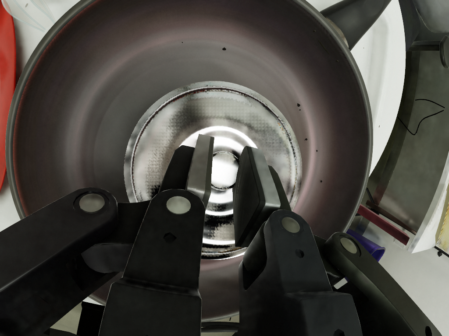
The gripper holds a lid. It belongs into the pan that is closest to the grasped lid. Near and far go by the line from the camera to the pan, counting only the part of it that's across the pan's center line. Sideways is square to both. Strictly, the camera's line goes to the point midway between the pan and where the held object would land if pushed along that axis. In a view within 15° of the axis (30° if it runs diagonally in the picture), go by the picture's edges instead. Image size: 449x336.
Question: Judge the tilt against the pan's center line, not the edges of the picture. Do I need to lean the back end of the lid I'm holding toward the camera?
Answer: No.
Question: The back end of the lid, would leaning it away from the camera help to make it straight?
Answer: Yes
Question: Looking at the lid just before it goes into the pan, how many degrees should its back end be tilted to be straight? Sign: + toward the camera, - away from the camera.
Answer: -19°
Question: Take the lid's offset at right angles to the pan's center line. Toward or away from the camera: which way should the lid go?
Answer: Away from the camera
